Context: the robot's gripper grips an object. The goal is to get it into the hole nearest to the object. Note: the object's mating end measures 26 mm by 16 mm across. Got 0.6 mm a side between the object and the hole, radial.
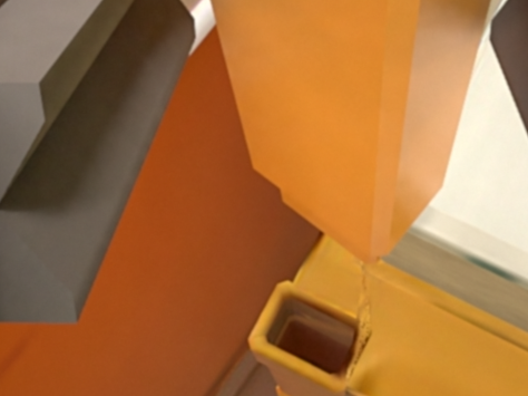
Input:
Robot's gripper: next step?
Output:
Tilt the object's rear end 3° toward the bottom of the picture, pivoting on its leading end. Twist it 12° counterclockwise, as seen from its rear end. Move the object 10.1 mm left and 9.5 mm toward the bottom of the picture. Then slide it straight in.

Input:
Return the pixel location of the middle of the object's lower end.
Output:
(346, 204)

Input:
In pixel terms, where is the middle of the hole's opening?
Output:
(310, 335)

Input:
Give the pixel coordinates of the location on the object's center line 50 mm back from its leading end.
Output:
(345, 100)

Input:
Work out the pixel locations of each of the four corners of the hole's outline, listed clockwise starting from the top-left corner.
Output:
(286, 294), (358, 330), (335, 378), (262, 340)

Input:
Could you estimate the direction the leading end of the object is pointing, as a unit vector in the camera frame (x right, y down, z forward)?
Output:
[0.01, 0.39, 0.92]

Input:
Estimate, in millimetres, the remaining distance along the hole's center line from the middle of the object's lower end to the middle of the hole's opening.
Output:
Hard to tell when looking along the axis: roughly 104 to 136 mm. A side view would help.

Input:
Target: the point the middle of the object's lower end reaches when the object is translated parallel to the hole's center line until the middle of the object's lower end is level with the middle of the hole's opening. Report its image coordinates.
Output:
(340, 307)

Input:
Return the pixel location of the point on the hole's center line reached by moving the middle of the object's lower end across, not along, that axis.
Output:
(299, 247)
